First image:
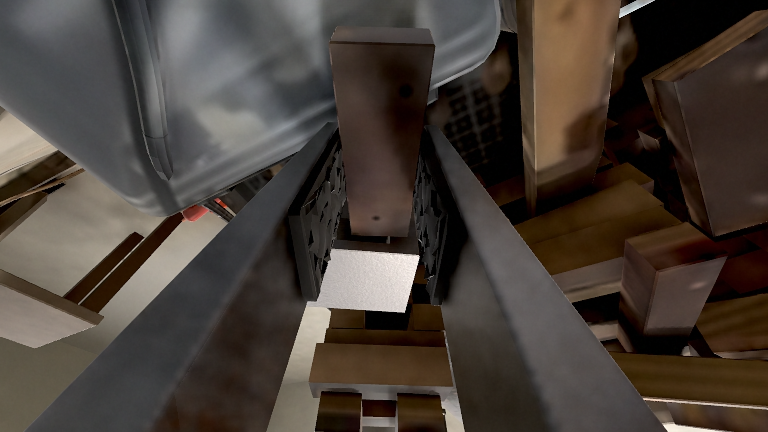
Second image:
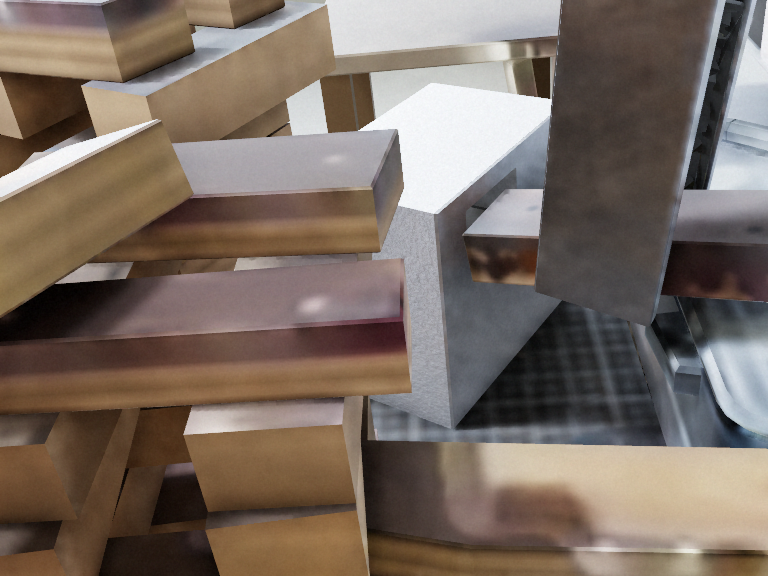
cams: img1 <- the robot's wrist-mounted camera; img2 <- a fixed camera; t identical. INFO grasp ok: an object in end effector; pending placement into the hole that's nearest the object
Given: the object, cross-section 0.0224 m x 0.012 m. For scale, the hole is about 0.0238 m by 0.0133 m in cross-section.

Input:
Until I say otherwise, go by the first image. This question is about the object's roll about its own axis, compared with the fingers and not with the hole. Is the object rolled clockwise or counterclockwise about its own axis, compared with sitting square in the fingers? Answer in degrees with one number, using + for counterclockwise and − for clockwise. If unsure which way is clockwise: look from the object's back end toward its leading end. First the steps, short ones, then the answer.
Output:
Across its leading end, its midline runs from [352, 224] to [407, 225]
Square in the fingers, that would run from [352, 224] to [407, 225]
So it's rolled about 0°
Answer: 0
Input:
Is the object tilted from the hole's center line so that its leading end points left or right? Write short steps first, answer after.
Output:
Leading end at [380, 224]
50 mm back along its center line: [381, 107]
If it were straight, that would be at [394, 97]
The difference has a component of 12.5 px left
At about 3.56 px/mm, that's 12.5 / 3.56 = 3.5 mm
Its back end leans asin(3.5 / 50) = 4° that way, so its leading end points right
Answer: Right
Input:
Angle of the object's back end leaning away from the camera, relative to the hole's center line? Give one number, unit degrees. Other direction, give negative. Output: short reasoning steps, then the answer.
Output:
If it were straight, the object would be seen about 49° from end-on
It's seen about 39° from end-on
Its back end leans 49 - 39 = 10° towards the camera, so its leading end points away from the camera
Answer: -10
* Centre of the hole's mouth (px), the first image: [361, 230]
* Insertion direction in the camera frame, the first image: [-0.09, 0.77, 0.63]
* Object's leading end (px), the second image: [488, 234]
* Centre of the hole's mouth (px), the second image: [492, 214]
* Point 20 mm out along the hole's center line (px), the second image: [573, 232]
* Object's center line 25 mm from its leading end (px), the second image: [596, 238]
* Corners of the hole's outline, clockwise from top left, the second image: [465, 211], [516, 166], [517, 216], [468, 263]
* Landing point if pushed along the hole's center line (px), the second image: [477, 231]
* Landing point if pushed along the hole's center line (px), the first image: [379, 230]
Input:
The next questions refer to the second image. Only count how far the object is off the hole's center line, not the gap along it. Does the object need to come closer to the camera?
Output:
No.
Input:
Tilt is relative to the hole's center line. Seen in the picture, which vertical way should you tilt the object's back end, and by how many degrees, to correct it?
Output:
Down, 10°
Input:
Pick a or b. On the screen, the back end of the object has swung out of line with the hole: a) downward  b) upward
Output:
b
